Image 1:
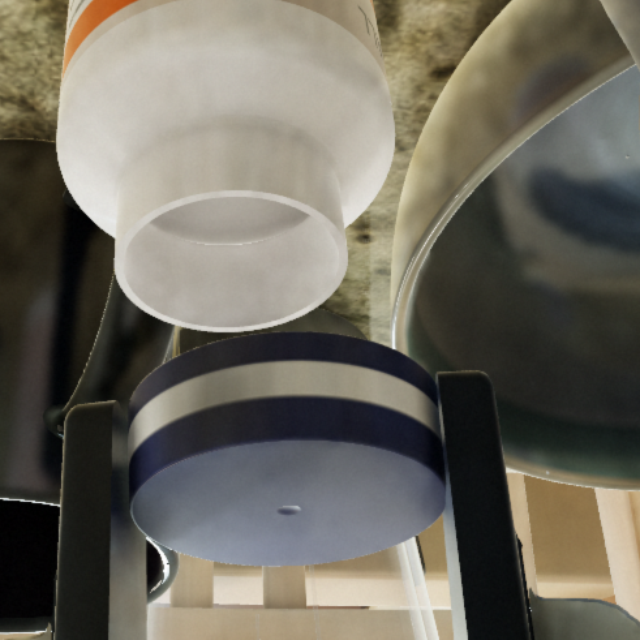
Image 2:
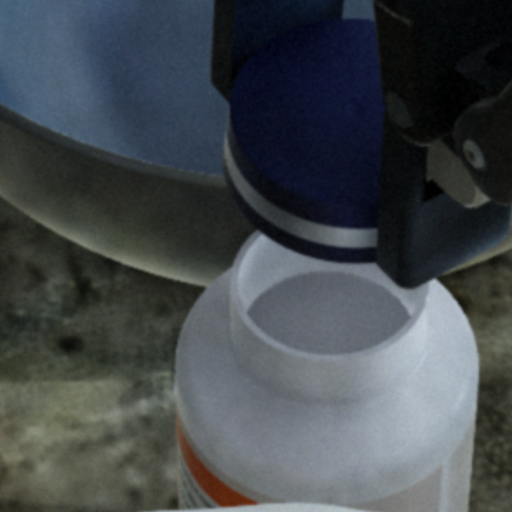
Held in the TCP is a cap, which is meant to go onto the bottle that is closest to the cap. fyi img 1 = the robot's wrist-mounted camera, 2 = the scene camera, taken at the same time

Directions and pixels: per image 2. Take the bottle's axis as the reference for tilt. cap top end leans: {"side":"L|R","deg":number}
{"side":"R","deg":2}
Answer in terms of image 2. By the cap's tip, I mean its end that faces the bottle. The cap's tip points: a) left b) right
a
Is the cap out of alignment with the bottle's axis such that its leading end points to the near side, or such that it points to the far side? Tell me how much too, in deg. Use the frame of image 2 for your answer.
0 deg
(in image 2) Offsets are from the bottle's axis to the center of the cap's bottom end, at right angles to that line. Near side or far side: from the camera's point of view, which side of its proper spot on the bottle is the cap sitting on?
Far side
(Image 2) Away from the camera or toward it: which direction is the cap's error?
Away from the camera.
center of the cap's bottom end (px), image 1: [283, 411]
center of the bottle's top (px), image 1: [231, 267]
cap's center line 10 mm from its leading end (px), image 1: [287, 484]
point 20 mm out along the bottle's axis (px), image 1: [237, 396]
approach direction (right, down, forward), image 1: [-0.04, -0.77, 0.64]
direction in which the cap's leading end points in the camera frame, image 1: [-0.03, -0.79, 0.61]
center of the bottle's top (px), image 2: [329, 282]
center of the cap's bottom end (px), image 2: [350, 166]
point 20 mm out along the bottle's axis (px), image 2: [331, 202]
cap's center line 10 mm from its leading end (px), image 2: [354, 124]
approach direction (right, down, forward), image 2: [-0.06, 0.59, 0.80]
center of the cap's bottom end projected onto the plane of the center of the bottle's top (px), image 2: [348, 240]
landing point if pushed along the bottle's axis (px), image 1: [274, 295]
